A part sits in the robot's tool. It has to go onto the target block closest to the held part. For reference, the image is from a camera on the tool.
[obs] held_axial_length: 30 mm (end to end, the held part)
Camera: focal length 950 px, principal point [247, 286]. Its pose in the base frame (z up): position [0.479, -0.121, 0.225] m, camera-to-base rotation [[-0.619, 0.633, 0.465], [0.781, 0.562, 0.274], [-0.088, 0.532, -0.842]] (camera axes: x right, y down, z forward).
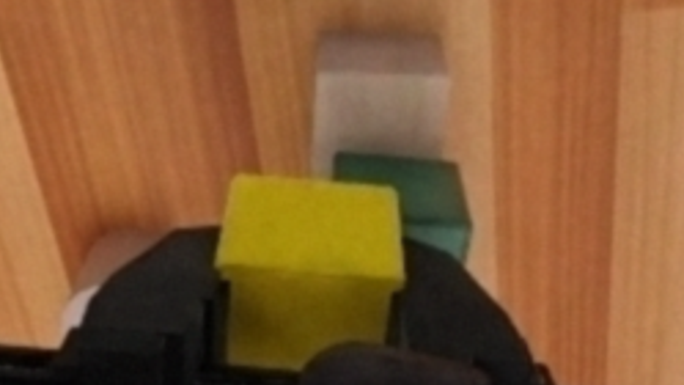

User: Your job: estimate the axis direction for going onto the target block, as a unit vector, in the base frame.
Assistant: [0.00, 0.00, -1.00]
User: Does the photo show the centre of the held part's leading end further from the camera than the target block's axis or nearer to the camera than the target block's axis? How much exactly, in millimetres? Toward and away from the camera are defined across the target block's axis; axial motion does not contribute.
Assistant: 16.9 mm nearer
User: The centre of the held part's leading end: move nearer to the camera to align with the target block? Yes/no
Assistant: No
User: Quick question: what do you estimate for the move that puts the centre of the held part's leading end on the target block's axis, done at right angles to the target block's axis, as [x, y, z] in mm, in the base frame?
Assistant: [1.6, 23.4, 0.0]
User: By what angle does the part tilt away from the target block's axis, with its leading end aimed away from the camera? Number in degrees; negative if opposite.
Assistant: -1
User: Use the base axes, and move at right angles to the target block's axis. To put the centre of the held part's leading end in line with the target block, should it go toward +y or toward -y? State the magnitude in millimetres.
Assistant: 23.4 mm +y
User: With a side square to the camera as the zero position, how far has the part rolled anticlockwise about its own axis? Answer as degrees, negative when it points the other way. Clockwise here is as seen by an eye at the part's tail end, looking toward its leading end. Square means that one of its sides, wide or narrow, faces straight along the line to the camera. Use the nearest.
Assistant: -2
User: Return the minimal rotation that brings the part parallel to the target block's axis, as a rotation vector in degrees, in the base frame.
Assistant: [1, -1, 0]
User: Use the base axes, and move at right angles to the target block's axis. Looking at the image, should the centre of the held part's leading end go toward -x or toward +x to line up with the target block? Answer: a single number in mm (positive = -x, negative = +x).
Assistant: -1.6
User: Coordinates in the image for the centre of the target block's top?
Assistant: [393, 279]
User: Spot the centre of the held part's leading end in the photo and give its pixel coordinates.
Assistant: [308, 246]
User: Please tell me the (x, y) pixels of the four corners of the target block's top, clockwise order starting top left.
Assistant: [331, 212], [475, 224], [450, 343], [317, 330]
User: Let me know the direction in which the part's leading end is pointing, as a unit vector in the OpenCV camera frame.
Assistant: [0.08, -0.55, 0.83]
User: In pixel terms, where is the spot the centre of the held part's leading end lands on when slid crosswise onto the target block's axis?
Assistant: [396, 322]
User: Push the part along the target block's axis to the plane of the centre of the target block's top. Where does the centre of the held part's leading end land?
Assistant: [310, 207]
